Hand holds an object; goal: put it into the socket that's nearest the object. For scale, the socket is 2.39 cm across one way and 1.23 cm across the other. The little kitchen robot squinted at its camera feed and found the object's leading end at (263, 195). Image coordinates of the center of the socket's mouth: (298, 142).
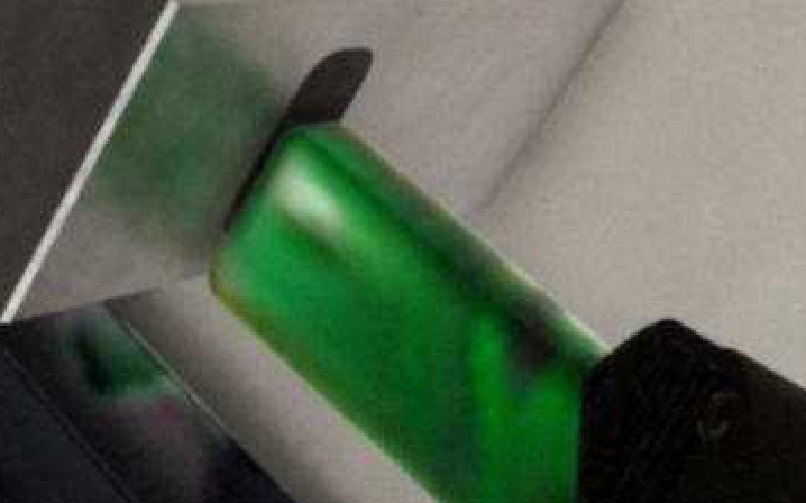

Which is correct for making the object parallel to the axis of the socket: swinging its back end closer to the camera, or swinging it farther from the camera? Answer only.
Farther
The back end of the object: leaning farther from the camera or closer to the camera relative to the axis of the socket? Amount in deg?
Closer, 2.2 degrees
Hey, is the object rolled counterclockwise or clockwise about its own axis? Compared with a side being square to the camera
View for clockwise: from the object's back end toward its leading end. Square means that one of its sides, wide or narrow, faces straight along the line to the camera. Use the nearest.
Counterclockwise
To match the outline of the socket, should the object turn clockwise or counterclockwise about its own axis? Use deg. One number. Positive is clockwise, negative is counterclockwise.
1.3
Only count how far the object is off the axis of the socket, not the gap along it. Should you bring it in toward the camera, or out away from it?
In toward the camera
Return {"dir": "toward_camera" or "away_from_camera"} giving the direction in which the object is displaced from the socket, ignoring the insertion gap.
{"dir": "away_from_camera"}
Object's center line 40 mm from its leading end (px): (539, 446)
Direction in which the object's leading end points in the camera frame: [-0.72, -0.65, 0.25]
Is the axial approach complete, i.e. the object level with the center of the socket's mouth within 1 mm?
Yes
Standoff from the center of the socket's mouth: 0.4 mm
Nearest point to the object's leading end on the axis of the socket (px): (300, 145)
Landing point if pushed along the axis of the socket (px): (260, 193)
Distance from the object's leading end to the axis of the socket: 6.7 mm
